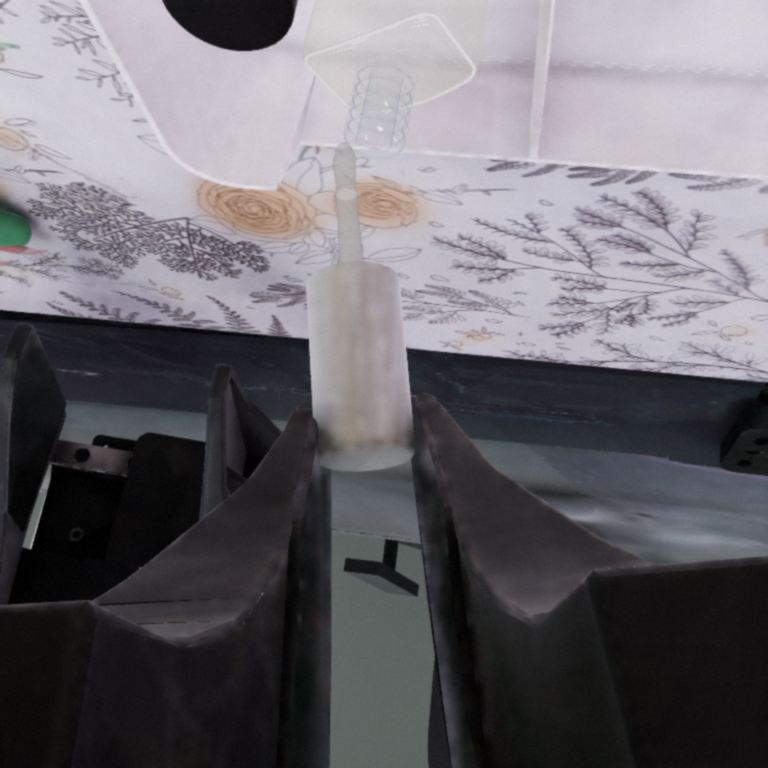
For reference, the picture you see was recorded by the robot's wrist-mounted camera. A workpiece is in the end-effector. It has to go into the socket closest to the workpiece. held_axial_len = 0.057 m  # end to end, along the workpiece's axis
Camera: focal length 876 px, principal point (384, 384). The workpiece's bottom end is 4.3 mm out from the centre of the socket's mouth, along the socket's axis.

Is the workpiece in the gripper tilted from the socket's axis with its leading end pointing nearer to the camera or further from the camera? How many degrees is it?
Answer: further, 3°
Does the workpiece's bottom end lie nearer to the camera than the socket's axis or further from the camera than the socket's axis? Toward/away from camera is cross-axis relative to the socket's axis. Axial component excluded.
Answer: nearer
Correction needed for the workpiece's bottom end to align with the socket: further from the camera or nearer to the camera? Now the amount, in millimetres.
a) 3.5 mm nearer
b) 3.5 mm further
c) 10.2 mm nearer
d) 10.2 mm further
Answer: b
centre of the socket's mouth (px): (373, 142)
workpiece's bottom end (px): (343, 145)
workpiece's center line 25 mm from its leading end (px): (352, 271)
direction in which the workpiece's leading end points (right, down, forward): [-0.08, -0.93, 0.35]
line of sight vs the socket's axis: 56°
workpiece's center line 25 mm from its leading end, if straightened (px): (316, 271)
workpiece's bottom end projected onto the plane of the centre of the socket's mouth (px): (347, 125)
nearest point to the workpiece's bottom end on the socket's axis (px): (369, 163)
